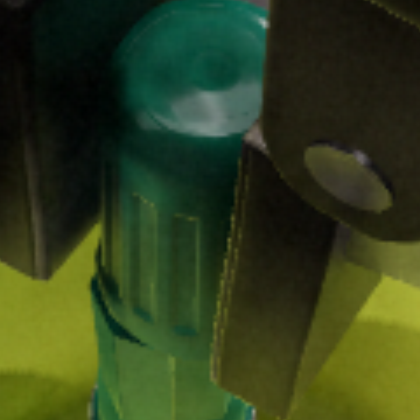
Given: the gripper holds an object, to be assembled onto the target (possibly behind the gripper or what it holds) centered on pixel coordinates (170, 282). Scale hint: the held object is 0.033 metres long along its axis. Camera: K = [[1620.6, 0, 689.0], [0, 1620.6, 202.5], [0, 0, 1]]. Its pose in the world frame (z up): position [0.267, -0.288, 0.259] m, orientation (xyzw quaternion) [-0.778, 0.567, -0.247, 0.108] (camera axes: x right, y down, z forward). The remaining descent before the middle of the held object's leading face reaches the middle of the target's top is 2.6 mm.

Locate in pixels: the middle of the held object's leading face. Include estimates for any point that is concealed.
(206, 267)
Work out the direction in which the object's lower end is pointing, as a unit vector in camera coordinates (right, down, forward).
[-0.27, 0.44, 0.86]
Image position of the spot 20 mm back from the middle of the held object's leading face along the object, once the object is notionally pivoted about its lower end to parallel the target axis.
(208, 156)
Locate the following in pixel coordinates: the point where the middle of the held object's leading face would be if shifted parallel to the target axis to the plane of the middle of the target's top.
(206, 280)
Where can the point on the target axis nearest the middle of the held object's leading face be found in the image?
(170, 270)
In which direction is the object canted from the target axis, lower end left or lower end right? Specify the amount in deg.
0.1° left
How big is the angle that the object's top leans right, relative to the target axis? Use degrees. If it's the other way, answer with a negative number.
0.1
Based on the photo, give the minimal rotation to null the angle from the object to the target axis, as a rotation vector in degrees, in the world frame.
[0, 1, 0]
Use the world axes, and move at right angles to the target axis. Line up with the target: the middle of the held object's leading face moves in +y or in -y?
+y
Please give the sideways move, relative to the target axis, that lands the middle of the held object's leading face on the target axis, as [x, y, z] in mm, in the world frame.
[-1.3, 2.7, 0.0]
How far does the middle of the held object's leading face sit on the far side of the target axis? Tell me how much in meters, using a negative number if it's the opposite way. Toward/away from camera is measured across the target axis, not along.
0.0002
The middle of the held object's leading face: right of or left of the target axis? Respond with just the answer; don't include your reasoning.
right
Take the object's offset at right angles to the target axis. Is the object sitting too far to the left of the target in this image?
No
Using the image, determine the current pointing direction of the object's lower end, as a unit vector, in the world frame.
[0.01, 0.01, -1.00]
